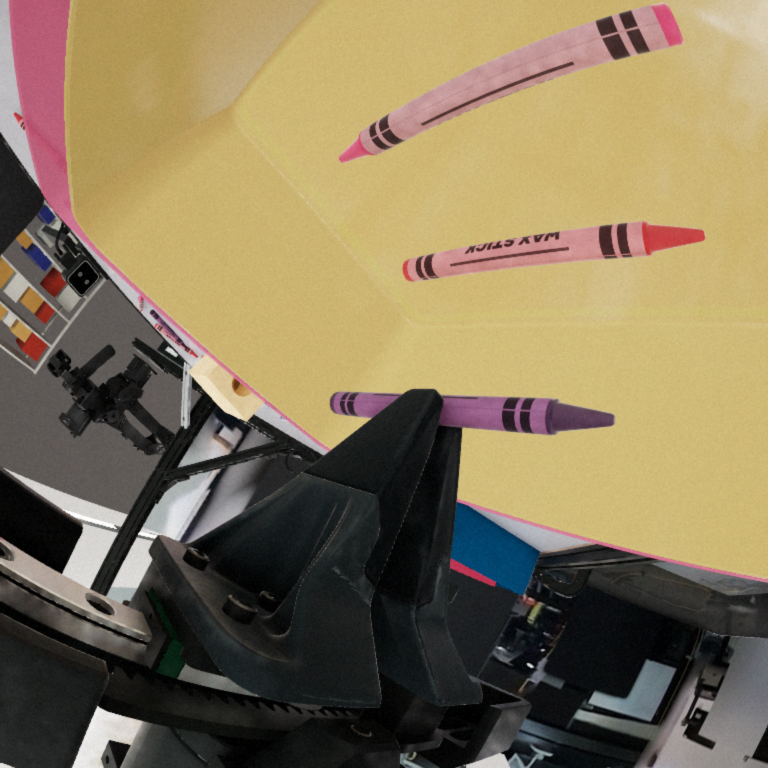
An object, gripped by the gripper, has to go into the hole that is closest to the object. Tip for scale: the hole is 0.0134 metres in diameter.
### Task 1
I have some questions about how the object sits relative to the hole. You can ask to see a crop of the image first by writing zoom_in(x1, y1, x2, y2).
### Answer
zoom_in(180, 270, 410, 500)
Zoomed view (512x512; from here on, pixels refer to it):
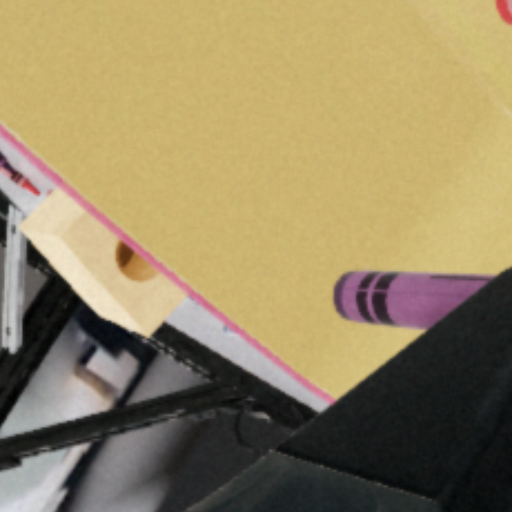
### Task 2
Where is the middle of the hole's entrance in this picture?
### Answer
[141, 253]
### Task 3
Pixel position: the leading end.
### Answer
[351, 295]
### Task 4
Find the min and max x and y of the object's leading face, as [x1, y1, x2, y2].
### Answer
[331, 270, 371, 321]
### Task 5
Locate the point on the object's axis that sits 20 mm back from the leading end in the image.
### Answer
[435, 302]
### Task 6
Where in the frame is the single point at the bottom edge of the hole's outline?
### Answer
[135, 281]
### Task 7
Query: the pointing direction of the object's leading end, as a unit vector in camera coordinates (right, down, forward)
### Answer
[-0.68, -0.01, 0.73]
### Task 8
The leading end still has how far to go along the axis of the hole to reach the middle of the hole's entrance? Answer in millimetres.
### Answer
84 mm
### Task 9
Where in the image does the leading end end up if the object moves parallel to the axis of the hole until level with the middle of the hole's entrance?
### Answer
[150, 251]
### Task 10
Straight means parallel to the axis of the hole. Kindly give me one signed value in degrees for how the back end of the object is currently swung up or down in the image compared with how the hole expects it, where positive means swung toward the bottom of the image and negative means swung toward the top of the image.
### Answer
-5°
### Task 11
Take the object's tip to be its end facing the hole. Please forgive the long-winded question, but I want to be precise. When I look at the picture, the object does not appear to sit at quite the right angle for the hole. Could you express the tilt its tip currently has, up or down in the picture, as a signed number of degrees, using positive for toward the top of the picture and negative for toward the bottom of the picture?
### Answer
-5°
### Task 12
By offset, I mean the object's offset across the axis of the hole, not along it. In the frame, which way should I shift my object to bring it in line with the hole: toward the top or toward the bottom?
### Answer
bottom
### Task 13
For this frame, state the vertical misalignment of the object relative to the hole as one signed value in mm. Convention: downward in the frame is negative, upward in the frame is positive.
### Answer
+1 mm
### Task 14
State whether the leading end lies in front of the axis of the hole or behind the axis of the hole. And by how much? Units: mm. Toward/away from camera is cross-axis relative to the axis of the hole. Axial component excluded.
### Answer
Behind, 2 mm
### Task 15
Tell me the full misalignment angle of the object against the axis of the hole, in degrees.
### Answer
5°
